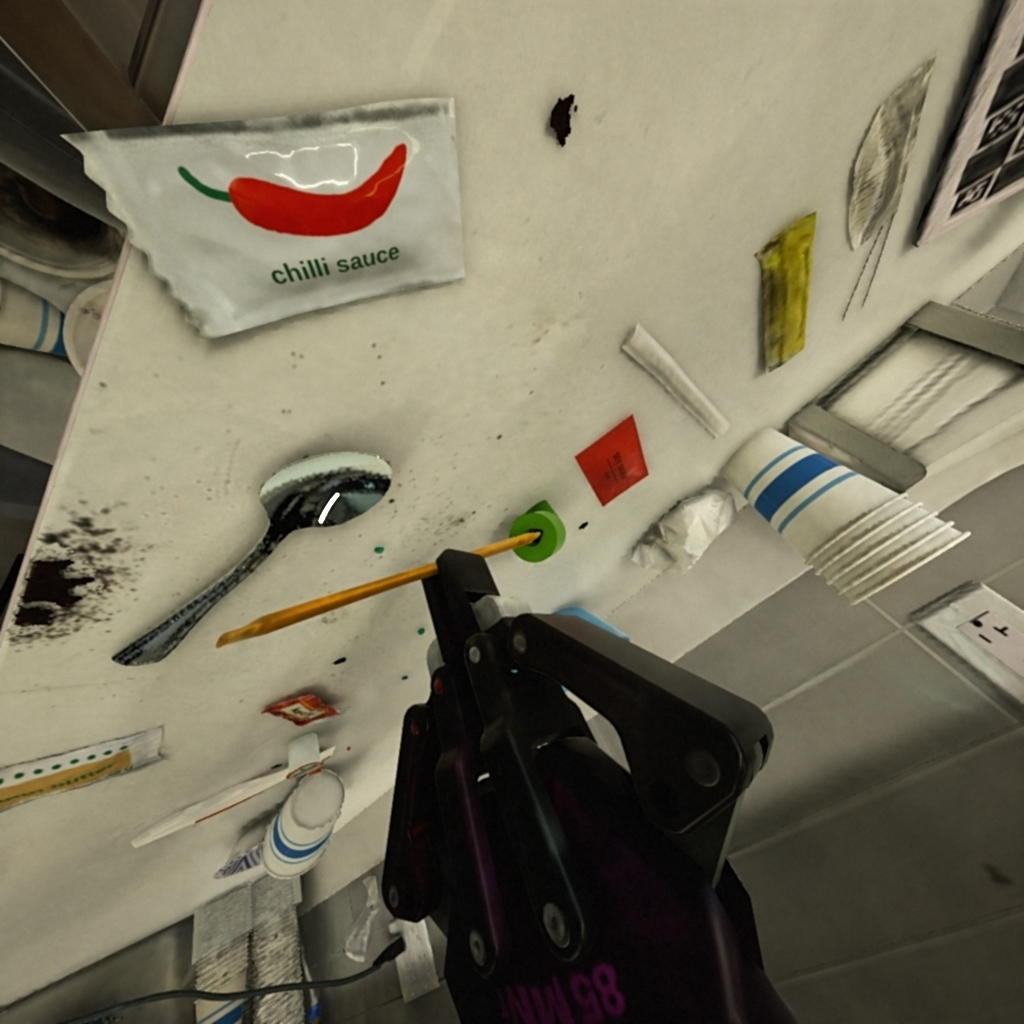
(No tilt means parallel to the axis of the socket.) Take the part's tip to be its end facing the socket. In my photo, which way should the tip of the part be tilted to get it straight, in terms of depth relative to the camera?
Away from the camera

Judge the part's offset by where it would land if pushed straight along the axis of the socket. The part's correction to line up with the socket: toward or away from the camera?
Away

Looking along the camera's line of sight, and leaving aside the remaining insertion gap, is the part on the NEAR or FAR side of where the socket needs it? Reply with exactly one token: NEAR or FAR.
NEAR

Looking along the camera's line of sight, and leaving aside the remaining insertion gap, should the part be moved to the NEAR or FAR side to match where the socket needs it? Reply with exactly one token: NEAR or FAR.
FAR
